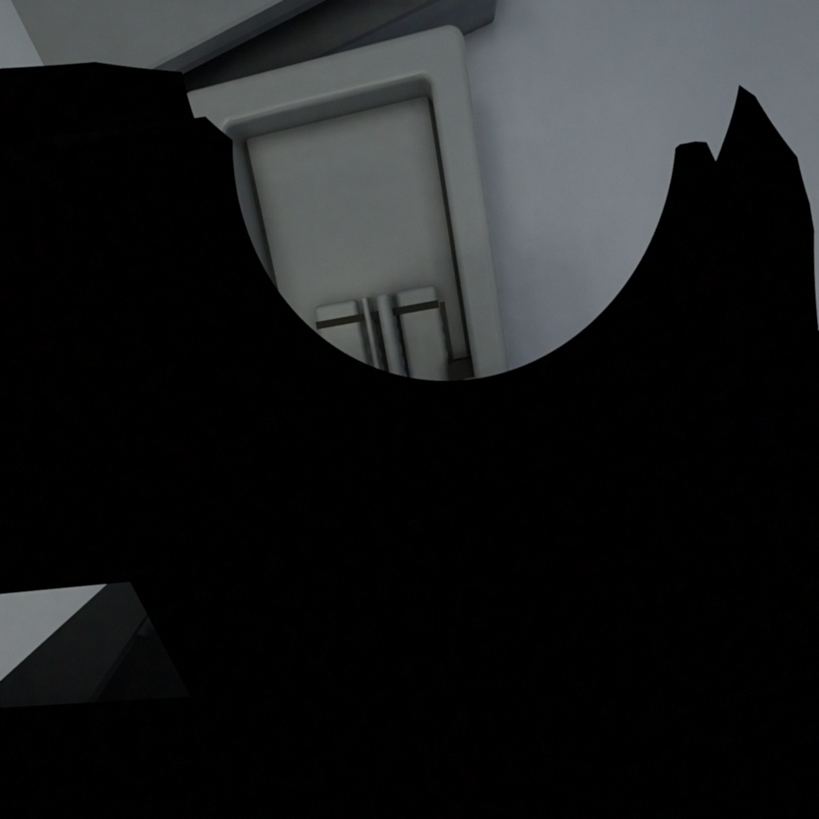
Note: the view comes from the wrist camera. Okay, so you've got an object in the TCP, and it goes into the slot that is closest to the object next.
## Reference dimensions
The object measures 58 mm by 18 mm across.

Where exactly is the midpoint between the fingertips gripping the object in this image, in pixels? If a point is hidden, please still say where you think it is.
[392, 425]

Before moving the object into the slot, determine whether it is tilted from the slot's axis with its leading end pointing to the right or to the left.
right

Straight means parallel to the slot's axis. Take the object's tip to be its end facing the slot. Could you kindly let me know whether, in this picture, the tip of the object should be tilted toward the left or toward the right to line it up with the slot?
The tip should be tilted toward the left.

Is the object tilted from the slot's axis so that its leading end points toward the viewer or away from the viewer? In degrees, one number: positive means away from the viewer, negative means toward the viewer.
6.1

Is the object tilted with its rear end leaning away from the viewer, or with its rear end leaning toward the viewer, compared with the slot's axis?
toward

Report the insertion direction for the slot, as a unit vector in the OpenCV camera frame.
[-0.35, -0.90, -0.27]

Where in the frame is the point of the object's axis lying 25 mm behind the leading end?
[348, 201]

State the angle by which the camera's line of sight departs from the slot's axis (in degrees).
68.1°

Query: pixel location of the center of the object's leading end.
[325, 78]

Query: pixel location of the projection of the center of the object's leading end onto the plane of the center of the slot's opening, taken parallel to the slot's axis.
[309, 32]

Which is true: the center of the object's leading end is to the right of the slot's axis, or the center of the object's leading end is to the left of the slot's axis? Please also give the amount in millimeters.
right, 3.5 mm

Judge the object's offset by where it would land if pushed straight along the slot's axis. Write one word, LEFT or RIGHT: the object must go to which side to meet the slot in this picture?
LEFT

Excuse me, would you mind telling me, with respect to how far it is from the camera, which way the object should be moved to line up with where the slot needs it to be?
Farther from the camera

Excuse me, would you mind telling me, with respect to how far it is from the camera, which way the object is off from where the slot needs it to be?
Too near the camera

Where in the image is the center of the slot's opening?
[295, 43]
